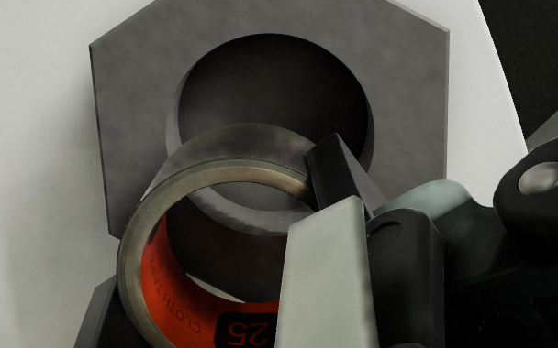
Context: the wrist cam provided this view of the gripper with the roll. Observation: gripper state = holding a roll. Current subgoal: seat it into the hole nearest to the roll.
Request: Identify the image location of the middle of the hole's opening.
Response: x=269, y=138
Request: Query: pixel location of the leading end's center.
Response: x=250, y=225
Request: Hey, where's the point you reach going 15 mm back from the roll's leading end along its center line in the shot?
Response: x=245, y=254
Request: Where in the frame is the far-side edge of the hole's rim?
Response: x=251, y=234
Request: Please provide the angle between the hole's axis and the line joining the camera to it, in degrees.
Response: 15°
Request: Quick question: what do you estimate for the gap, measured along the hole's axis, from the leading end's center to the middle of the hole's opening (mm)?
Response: 9 mm
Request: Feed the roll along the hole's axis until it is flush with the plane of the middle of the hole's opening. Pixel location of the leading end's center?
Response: x=253, y=210
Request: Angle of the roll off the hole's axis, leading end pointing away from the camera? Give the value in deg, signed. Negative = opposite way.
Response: 1
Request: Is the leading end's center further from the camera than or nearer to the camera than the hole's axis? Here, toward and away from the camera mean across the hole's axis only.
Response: Further
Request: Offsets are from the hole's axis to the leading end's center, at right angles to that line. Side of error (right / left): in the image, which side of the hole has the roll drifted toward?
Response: Left
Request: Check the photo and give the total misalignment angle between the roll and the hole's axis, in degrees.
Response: 1°
